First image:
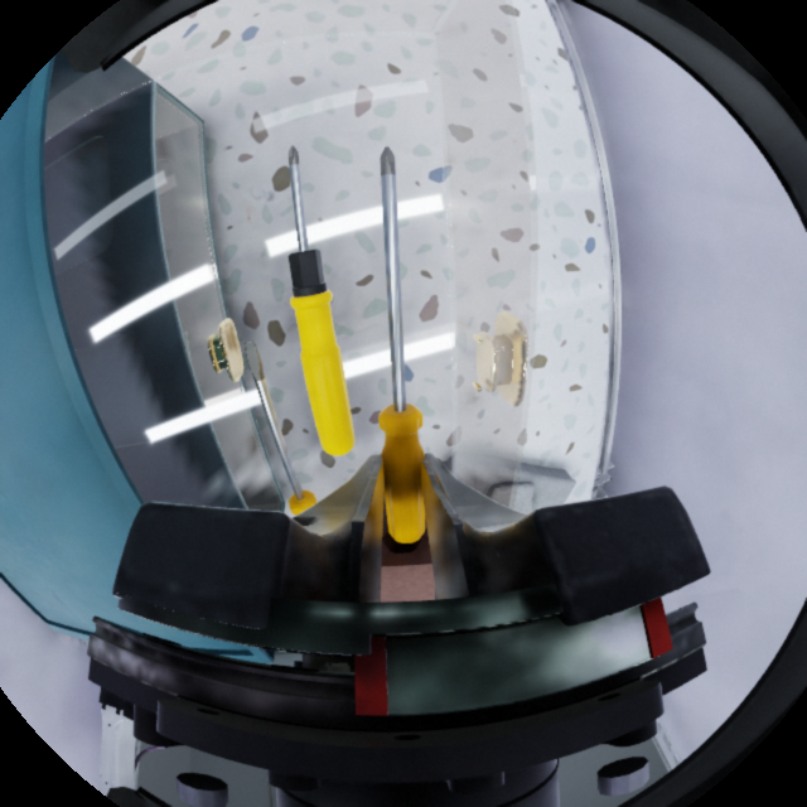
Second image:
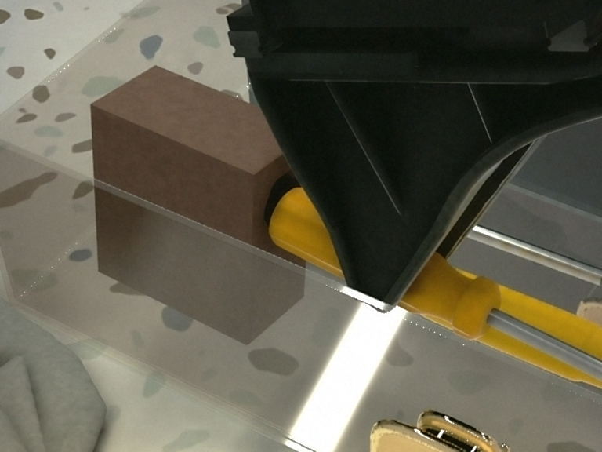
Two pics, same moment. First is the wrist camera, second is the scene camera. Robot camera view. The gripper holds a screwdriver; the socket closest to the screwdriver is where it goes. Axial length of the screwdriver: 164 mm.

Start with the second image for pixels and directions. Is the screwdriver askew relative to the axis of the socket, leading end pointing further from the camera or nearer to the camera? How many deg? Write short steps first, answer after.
If it were straight, the screwdriver would be seen about 63° from end-on
It's seen about 65° from end-on
Its rear end leans 65 - 63 = 2° further from the camera, so its leading end points nearer to the camera
Answer: Nearer, 2°

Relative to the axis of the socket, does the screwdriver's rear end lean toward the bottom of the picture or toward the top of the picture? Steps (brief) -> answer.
Leading end at (283, 213)
50 mm back along its center line: (432, 287)
If it were straight, that would be at (434, 279)
The difference has a component of 7.3 px toward the bottom of the picture
At about 3.69 px/mm, that's 7.3 / 3.69 = 2.0 mm
Its rear end leans asin(2.0 / 50) = 2° that way, so its leading end points toward the top of the picture
Answer: Down

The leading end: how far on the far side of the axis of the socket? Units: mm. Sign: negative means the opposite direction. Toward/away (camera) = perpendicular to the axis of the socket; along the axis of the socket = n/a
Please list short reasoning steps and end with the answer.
The second image: leading end at (283, 213), socket at (283, 199)
The first image: leading end at (407, 532), socket at (402, 539)
Let g be the gap along the axis, d the offset away from the second image's camera, and s the offset downward in the second image
s ≈ 3.5 mm
In the second image it looks 1.7 mm out along the axis: 0.89 g + 0.46 d = 1.7
In the first image it looks 2.6 mm across the axis (right is positive): -0.75 d + 0.66 s = 2.6
Solving: g = 2.1 mm, d = -0.4 mm
Answer: -0.4
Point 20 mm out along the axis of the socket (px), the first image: (400, 511)
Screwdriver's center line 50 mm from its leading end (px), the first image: (402, 448)
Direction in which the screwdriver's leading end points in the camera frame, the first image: [0.04, 0.90, 0.42]
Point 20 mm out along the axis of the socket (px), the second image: (341, 225)
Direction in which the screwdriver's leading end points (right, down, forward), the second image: [-0.82, -0.40, 0.41]
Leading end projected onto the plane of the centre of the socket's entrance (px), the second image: (277, 210)
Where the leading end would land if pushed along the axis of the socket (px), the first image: (407, 535)

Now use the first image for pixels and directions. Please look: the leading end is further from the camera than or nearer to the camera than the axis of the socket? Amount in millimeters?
Further, 2.4 mm
